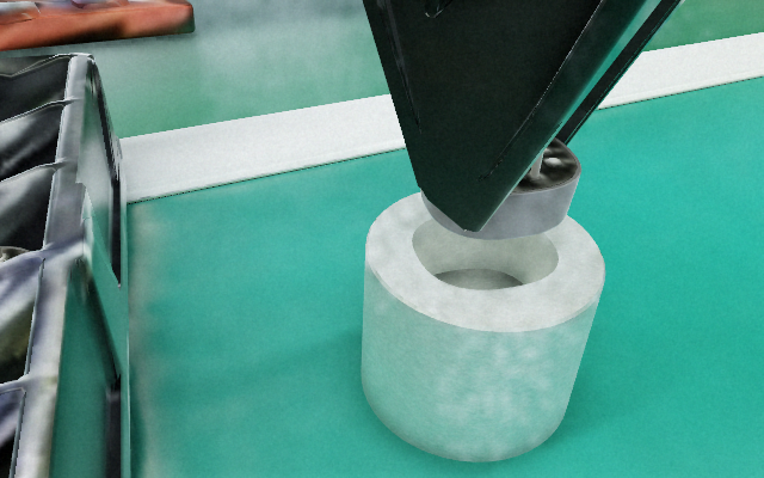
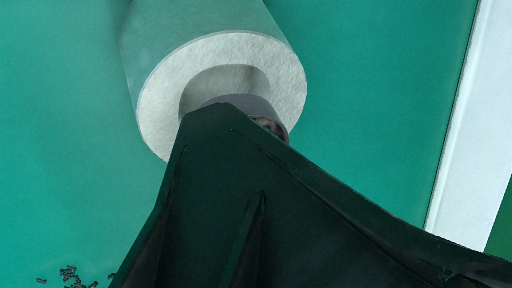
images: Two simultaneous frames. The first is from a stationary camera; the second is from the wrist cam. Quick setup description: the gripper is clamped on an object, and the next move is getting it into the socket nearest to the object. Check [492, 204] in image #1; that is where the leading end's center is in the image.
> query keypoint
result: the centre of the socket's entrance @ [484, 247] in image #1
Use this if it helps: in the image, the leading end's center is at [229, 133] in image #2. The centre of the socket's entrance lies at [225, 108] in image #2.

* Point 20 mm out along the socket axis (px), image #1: [498, 158]

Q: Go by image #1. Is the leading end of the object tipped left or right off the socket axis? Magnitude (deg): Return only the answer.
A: Left, 1°

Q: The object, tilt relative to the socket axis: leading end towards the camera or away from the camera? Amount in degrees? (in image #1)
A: Away, 1°

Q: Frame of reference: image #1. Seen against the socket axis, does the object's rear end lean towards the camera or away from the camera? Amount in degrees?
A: Towards, 1°
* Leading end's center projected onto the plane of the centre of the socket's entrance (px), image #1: [484, 253]
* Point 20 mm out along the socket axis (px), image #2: [245, 157]
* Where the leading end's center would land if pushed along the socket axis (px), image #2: [218, 106]

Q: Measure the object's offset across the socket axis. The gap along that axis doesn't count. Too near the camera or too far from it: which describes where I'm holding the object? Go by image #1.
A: Too near the camera.
